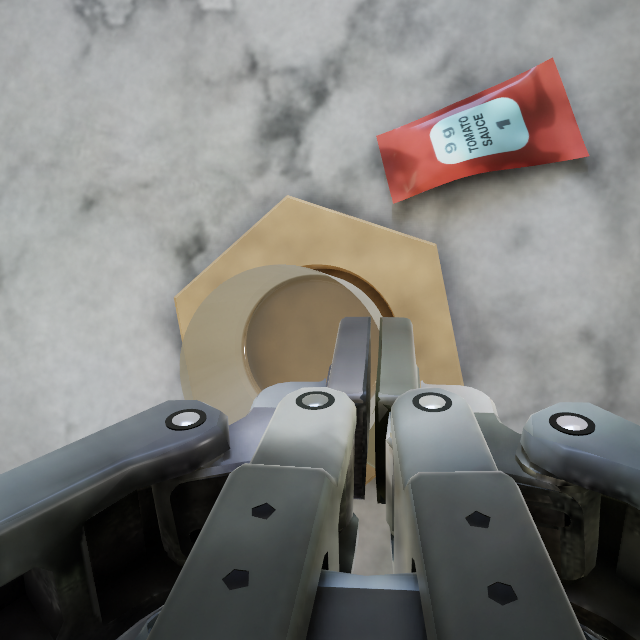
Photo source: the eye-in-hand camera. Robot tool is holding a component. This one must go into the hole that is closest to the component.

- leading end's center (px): (315, 348)
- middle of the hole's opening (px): (316, 347)
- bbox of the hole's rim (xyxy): [235, 264, 400, 430]
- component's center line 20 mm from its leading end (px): (303, 356)
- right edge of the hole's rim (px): (401, 348)

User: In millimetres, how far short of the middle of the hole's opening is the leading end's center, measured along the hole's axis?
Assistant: Can't tell exactly from nearly end-on: roughly 0 to 14 mm. A side view would settle it.
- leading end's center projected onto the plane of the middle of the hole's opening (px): (316, 347)
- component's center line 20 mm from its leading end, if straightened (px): (307, 352)

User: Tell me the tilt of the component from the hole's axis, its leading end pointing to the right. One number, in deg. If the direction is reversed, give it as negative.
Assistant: 3

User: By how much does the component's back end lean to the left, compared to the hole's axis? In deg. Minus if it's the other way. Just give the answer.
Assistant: 3

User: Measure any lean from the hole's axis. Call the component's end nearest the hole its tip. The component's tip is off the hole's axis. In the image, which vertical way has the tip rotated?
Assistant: Up

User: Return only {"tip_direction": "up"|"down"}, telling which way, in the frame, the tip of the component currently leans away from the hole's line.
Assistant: {"tip_direction": "up"}
